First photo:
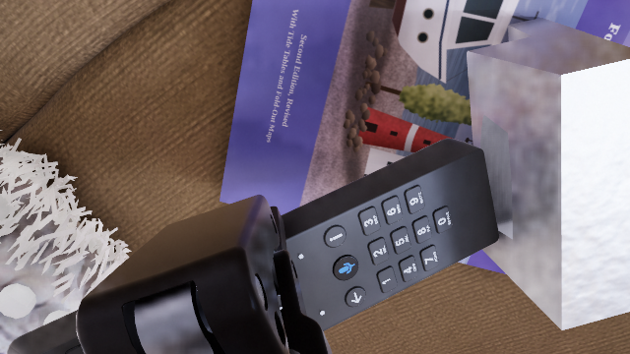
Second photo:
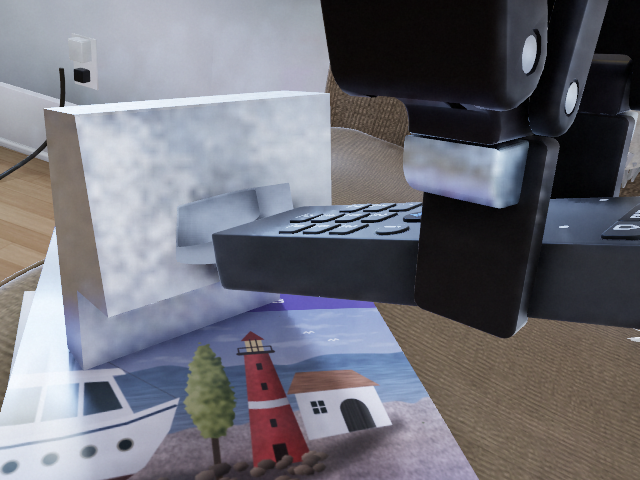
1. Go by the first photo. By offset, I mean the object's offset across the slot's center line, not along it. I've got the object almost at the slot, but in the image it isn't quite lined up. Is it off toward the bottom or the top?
bottom

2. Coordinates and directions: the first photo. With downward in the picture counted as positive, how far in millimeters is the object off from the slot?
+1.4 mm

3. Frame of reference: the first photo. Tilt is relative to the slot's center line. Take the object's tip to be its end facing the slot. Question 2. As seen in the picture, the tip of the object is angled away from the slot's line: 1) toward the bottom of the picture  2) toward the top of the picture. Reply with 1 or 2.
2

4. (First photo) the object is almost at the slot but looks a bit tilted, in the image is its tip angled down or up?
its tip is angled up.

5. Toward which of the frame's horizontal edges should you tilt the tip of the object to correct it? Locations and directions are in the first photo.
Toward the bottom edge

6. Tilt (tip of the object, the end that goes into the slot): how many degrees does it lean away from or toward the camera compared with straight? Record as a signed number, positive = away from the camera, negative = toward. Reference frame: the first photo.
7°

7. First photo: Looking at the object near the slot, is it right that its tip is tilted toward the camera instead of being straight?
No

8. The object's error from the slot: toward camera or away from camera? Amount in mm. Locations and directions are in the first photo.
Away from camera, 11.6 mm.
